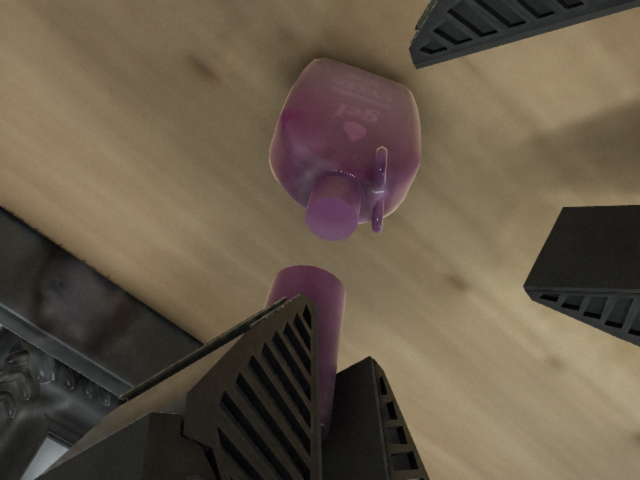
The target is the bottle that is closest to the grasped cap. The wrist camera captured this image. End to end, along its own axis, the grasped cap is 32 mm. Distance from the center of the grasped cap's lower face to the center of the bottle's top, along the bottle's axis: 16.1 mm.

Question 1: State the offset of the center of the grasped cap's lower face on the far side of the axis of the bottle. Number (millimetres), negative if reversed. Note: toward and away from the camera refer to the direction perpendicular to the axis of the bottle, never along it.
6.3
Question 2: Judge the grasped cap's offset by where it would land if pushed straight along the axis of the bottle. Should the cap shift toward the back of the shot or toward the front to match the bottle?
Toward the front
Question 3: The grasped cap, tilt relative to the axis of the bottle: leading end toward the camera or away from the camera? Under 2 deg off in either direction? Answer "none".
toward
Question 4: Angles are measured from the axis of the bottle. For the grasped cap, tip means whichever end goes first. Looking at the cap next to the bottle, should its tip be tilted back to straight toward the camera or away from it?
Its tip should be tilted back away from the camera.
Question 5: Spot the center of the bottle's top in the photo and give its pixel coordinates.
[331, 219]
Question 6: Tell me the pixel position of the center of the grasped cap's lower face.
[309, 288]
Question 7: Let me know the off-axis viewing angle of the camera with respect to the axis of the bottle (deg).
36 deg
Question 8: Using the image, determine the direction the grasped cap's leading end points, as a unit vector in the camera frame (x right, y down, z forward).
[0.16, -0.71, 0.68]
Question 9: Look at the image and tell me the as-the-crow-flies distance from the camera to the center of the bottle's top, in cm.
14.4 cm
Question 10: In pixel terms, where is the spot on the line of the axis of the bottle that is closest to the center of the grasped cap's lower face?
[321, 266]
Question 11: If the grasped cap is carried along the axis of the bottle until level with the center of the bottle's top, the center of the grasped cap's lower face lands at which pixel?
[319, 240]
